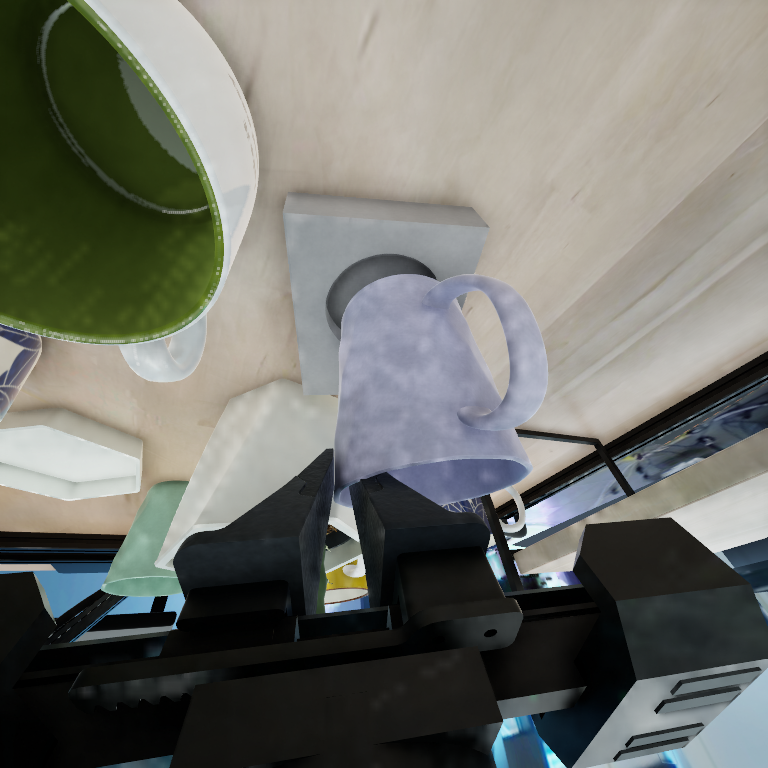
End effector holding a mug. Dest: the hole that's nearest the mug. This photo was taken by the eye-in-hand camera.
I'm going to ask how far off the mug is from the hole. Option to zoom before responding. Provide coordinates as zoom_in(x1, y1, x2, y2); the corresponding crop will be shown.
zoom_in(180, 190, 520, 530)
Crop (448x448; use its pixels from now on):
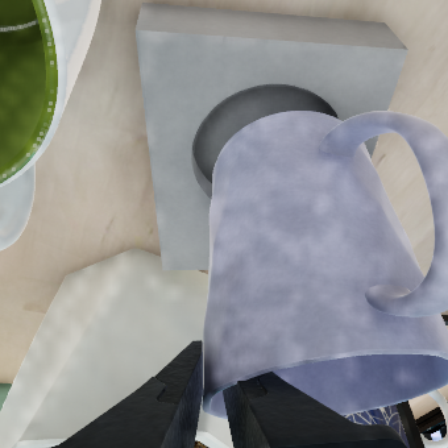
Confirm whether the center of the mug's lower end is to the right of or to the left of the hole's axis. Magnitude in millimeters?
right, 7.4 mm
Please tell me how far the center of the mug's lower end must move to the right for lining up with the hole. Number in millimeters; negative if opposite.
-7.4
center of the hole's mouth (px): (270, 160)
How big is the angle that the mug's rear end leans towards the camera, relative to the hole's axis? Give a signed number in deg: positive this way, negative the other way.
-10.5
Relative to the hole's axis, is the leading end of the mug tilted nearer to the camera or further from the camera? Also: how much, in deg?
nearer, 10.5°
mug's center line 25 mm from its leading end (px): (297, 214)
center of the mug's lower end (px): (289, 171)
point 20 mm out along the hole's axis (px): (275, 186)
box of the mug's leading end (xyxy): [214, 110, 363, 216]
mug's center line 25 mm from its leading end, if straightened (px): (298, 207)
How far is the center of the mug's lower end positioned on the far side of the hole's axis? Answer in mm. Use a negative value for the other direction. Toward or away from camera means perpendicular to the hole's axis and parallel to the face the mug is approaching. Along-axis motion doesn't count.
3.3
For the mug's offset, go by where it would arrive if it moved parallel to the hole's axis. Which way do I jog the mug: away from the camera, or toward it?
toward
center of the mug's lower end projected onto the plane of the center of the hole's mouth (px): (286, 161)
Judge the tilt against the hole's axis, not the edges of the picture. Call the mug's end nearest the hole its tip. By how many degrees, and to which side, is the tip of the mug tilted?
2.7° to the right
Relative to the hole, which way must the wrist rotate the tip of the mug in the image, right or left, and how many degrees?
Left, 2.7 degrees
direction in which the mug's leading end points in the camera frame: [-0.11, -0.85, 0.52]
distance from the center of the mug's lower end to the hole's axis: 8.1 mm
